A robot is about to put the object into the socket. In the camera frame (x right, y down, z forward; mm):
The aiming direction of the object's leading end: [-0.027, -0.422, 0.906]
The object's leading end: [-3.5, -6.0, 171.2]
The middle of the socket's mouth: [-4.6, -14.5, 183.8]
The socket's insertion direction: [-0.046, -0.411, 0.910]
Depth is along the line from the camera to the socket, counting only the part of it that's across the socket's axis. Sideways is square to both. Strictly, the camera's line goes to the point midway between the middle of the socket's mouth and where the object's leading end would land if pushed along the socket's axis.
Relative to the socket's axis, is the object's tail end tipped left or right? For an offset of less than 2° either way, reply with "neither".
neither
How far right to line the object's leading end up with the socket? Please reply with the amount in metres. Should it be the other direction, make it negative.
-0.0003
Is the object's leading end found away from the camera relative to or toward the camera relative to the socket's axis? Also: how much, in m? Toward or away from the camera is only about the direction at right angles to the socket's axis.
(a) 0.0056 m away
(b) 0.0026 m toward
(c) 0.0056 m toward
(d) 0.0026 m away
d
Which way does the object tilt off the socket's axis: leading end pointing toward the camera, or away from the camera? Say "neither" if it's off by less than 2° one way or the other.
neither
